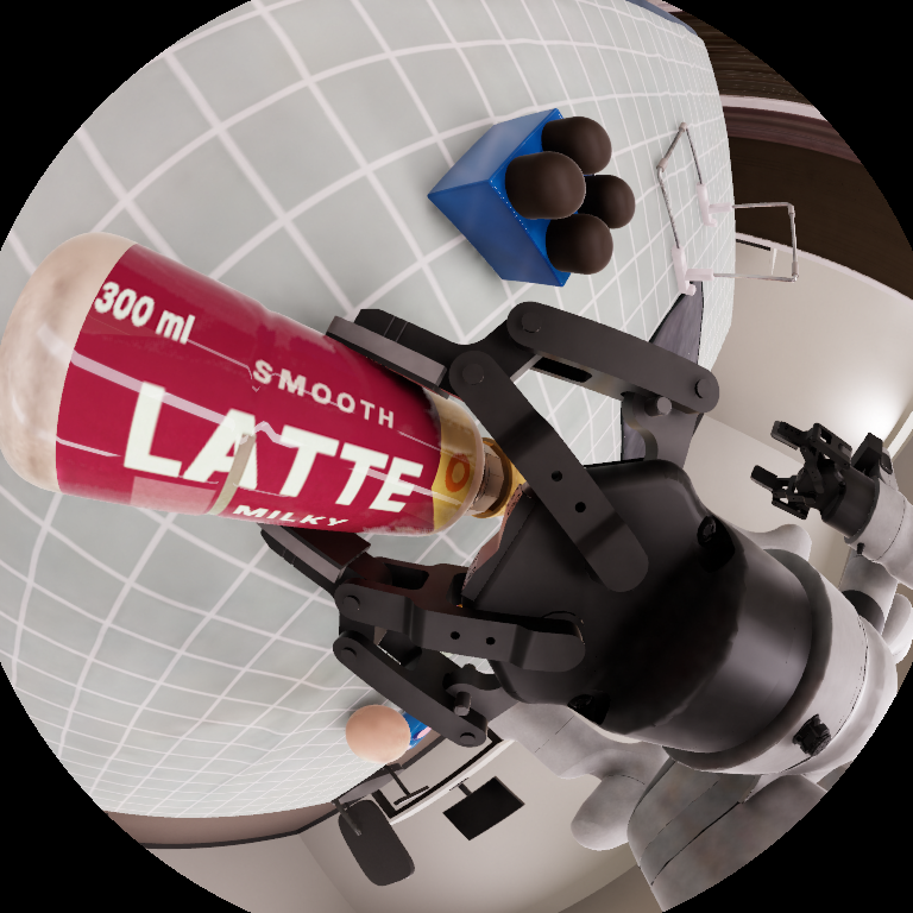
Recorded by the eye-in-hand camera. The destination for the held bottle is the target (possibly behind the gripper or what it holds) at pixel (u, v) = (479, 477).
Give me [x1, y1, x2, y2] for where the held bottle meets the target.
[170, 280, 560, 670]
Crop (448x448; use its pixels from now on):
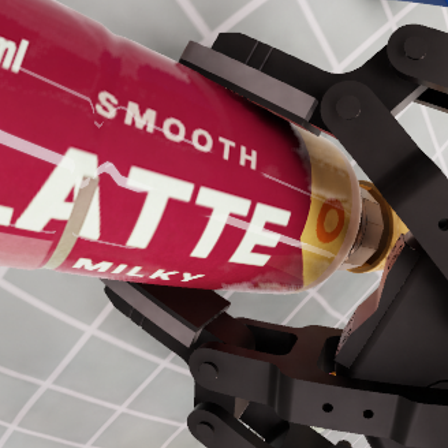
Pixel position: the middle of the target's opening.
(356, 226)
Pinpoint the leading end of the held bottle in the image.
(345, 227)
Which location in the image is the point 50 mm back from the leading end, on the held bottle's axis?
(260, 203)
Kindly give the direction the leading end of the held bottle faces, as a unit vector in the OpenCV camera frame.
[0.56, 0.20, 0.80]
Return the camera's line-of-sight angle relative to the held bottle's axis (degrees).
33 degrees
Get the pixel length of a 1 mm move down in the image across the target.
2.3
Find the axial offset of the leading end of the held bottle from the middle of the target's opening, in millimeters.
10.0 mm
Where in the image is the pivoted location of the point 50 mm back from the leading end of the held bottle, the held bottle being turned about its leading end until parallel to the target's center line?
(241, 225)
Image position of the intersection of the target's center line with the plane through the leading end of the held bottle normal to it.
(340, 226)
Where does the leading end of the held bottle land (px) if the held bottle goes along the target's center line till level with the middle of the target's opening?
(361, 227)
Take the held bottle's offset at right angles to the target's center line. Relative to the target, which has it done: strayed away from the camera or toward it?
toward
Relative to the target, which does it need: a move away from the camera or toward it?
away
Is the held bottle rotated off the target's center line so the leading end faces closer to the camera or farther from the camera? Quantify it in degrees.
Farther, 11 degrees
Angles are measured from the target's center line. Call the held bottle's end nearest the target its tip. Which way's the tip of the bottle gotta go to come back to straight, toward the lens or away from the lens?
Toward
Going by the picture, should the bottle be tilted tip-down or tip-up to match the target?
tip-up
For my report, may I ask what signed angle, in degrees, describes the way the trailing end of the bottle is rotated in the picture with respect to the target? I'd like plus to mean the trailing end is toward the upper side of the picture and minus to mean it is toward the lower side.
+8°
